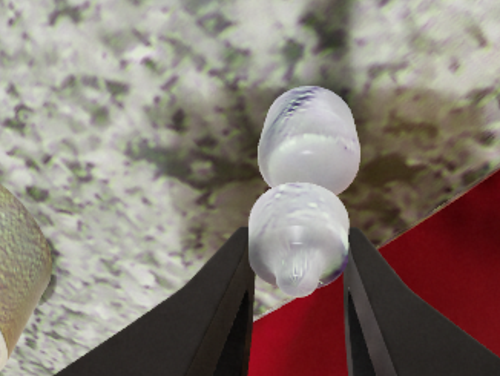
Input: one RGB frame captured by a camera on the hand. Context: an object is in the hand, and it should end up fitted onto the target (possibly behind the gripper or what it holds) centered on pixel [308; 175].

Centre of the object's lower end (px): [299, 219]
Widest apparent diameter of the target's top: 62 px
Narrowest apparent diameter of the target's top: 52 px
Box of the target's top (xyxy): [277, 148, 339, 200]
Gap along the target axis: 22 mm
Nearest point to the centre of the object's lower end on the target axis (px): [307, 226]
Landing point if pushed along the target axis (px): [301, 168]
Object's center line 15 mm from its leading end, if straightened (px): [297, 263]
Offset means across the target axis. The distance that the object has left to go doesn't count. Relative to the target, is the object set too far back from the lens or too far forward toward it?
Too far forward toward the lens, 2 mm.
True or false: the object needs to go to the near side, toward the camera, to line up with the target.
False
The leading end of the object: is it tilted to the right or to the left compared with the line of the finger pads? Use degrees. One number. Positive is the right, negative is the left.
0.3
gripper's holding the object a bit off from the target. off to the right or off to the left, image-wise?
to the left
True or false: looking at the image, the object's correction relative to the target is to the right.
True
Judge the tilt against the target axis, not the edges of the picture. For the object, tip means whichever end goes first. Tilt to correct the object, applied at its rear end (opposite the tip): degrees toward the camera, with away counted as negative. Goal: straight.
2.1°
